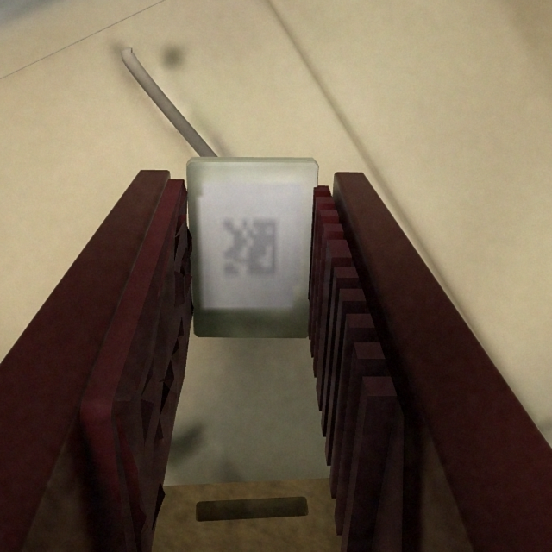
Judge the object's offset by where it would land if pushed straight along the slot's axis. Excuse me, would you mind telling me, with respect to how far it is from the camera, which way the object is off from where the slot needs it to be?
Too far from the camera
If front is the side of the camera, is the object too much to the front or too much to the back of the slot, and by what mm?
Too much to the back, 8 mm.
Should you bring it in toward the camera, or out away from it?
In toward the camera
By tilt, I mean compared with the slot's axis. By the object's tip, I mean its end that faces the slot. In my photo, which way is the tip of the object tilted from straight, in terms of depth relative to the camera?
Toward the camera
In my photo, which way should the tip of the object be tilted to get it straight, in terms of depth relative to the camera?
Away from the camera
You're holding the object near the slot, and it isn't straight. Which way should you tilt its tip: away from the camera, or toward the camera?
away
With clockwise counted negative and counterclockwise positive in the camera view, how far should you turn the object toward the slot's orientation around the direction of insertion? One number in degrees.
+2°
